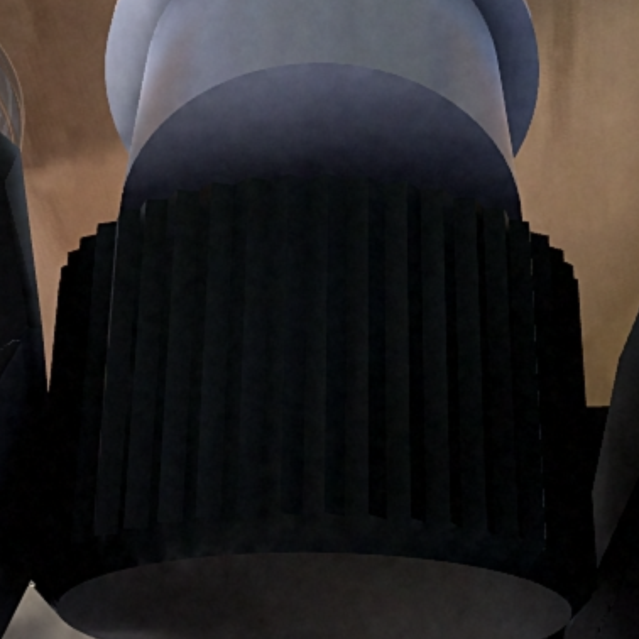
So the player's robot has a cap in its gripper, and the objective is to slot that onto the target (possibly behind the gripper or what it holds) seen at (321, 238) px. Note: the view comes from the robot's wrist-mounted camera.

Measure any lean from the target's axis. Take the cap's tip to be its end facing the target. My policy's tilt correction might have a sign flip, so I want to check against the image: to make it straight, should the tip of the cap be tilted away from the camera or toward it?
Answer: The tip should be tilted away from the camera.

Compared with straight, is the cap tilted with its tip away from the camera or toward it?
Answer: It's tilted with its tip toward the camera.

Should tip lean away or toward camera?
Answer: away
